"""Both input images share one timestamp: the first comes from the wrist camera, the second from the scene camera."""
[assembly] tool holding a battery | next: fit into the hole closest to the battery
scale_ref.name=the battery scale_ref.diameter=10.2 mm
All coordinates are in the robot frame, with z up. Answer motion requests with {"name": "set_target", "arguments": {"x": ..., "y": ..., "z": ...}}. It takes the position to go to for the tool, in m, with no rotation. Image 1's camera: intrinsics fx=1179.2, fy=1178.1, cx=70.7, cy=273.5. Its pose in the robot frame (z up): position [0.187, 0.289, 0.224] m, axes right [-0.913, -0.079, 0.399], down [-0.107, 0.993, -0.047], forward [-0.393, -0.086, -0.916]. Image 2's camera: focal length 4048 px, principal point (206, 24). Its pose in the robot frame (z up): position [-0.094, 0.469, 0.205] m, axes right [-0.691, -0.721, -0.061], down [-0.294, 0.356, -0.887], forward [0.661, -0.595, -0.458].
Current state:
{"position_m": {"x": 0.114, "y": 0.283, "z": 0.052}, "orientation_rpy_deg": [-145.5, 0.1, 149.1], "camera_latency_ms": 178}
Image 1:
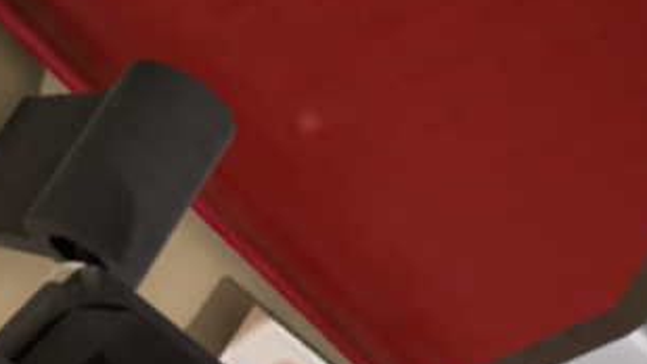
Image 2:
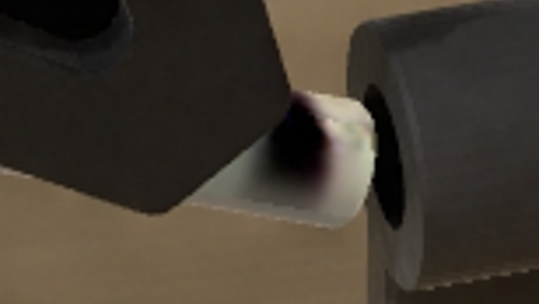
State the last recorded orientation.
[-145.5, 0.1, 149.1]
